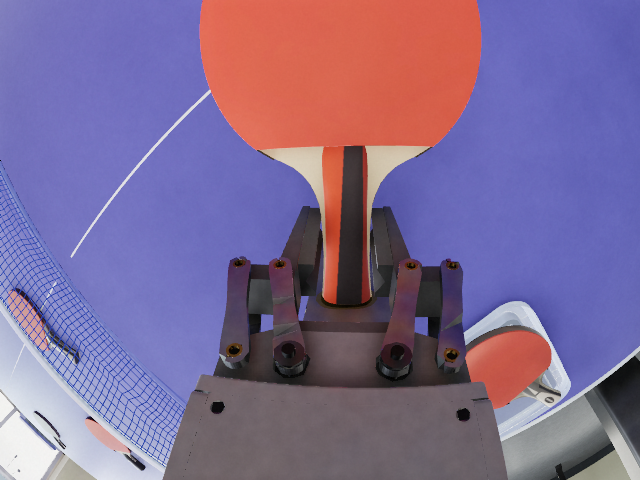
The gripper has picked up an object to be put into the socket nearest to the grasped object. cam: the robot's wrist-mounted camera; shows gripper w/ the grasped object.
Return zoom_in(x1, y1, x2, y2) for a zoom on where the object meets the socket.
zoom_in(300, 110, 540, 350)
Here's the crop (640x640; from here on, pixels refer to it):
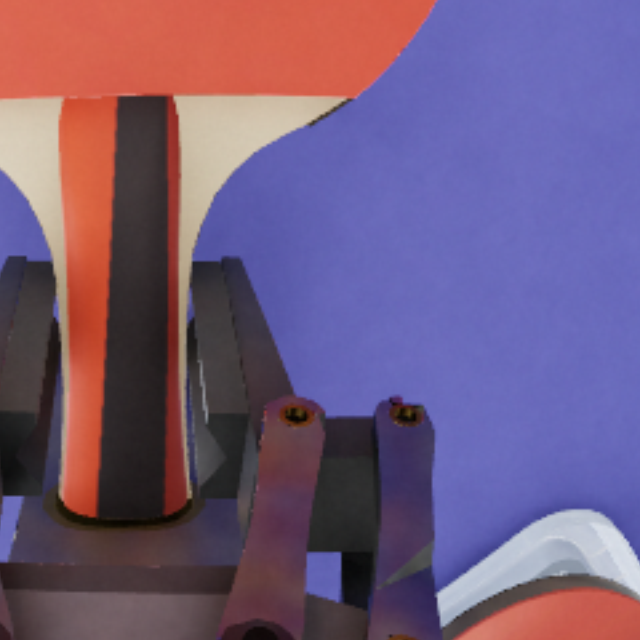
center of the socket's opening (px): (124, 499)
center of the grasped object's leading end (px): (125, 492)
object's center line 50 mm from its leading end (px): (123, 320)
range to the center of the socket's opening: 21.9 cm
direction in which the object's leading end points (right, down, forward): [0.05, 0.89, 0.46]
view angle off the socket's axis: 57.6°
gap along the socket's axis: 2 mm
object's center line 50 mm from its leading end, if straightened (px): (119, 312)
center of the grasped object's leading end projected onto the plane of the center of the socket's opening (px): (125, 499)

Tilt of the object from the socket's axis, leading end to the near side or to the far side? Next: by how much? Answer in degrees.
far side, 5.8°

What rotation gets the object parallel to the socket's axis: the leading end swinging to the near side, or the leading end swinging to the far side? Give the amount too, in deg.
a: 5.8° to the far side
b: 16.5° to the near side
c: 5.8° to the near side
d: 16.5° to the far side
c

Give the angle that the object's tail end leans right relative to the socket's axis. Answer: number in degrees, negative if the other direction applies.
1.0
